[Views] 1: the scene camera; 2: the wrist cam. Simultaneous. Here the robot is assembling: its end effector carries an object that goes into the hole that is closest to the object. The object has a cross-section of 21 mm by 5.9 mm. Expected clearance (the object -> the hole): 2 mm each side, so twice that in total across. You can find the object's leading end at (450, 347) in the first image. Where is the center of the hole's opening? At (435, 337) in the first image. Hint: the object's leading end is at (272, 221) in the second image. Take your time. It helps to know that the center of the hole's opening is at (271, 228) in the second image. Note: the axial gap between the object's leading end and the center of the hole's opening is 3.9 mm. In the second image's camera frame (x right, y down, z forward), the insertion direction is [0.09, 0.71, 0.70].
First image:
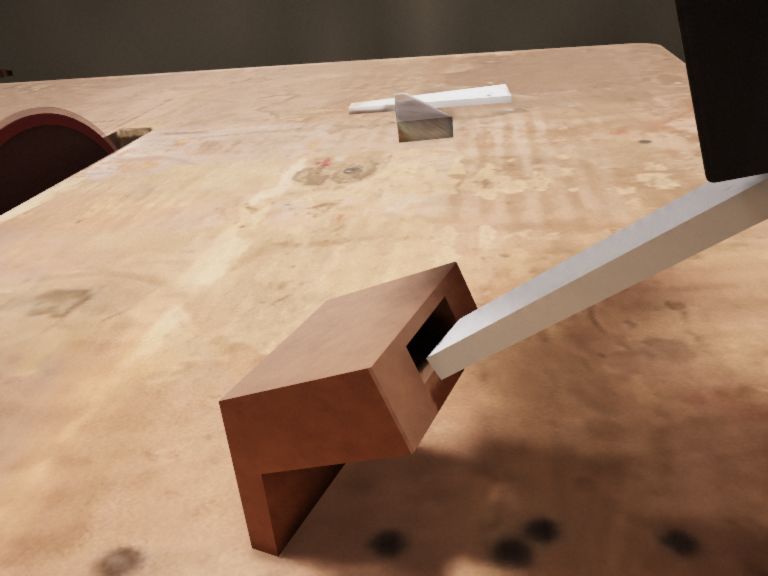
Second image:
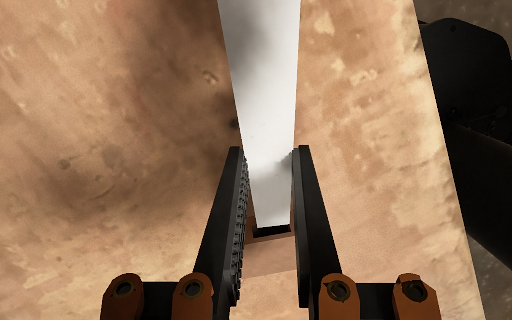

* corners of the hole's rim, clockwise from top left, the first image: (444, 296), (460, 330), (424, 384), (406, 346)
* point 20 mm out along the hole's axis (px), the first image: (511, 319)
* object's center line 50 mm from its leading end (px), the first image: (646, 245)
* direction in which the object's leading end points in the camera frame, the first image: [-0.69, 0.44, 0.57]
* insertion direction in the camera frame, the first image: [-0.81, 0.24, 0.54]
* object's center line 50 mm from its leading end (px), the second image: (270, 187)
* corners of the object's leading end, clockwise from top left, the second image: (256, 219), (288, 215), (289, 224), (257, 227)
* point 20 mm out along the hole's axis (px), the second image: (269, 210)
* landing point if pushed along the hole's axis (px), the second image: (273, 225)
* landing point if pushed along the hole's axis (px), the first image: (436, 351)

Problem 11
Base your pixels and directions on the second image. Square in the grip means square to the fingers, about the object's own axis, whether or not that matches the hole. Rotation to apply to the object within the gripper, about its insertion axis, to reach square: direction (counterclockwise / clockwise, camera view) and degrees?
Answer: clockwise, 7°

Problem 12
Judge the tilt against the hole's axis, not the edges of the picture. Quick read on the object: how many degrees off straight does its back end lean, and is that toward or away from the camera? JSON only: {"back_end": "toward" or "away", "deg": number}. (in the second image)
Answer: {"back_end": "toward", "deg": 13}

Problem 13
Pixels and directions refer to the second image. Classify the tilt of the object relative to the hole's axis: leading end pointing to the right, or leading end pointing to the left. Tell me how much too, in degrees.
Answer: 0 degrees

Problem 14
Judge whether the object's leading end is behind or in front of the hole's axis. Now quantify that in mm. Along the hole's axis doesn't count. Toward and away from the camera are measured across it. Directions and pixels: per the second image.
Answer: behind, 2.7 mm

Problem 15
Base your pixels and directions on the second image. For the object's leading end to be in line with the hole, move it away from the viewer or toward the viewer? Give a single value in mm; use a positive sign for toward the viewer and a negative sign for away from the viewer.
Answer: +2.7

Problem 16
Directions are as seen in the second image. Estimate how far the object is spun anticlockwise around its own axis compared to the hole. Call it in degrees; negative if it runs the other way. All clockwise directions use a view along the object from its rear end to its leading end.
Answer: -4

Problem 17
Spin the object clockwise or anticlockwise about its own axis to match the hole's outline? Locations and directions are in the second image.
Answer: anticlockwise

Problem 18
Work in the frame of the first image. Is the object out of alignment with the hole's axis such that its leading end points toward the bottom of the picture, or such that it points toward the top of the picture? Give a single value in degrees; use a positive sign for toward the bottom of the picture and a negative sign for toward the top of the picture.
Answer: +13

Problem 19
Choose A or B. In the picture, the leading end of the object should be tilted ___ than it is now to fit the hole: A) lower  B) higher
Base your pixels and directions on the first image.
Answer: B
